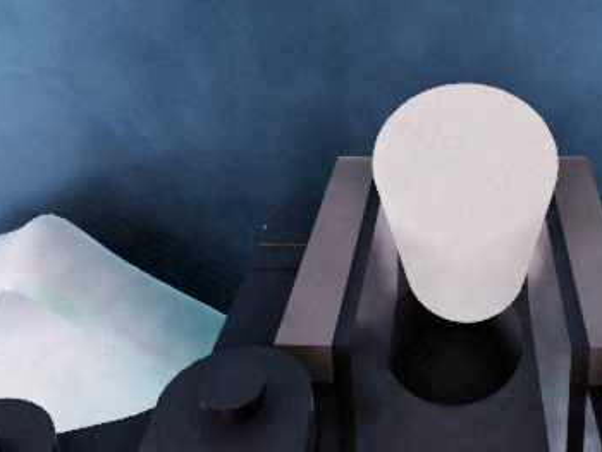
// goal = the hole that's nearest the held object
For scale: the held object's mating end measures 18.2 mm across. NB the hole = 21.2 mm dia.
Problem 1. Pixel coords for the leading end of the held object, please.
(465, 265)

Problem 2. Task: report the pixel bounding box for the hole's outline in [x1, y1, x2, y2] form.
[382, 275, 523, 405]

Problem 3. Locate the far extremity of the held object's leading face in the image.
(464, 211)

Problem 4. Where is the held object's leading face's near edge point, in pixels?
(467, 324)

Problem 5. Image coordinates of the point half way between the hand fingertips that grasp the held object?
(462, 250)

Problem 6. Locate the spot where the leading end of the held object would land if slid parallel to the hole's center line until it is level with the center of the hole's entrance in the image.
(466, 346)

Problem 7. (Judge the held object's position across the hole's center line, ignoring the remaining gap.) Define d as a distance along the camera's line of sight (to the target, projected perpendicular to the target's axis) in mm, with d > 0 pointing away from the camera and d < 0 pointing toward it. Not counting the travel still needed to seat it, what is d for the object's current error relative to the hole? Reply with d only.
-2

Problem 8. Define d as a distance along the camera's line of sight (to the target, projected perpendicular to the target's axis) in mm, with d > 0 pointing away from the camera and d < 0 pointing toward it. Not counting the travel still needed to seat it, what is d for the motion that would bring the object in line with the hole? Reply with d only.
2

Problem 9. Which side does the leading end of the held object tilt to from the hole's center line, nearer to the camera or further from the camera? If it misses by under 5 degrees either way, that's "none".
Further

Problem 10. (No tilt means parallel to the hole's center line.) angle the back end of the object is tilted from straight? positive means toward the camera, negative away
+10°

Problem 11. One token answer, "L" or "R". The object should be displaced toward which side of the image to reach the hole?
L

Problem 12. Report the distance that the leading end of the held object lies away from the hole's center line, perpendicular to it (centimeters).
0.3 cm
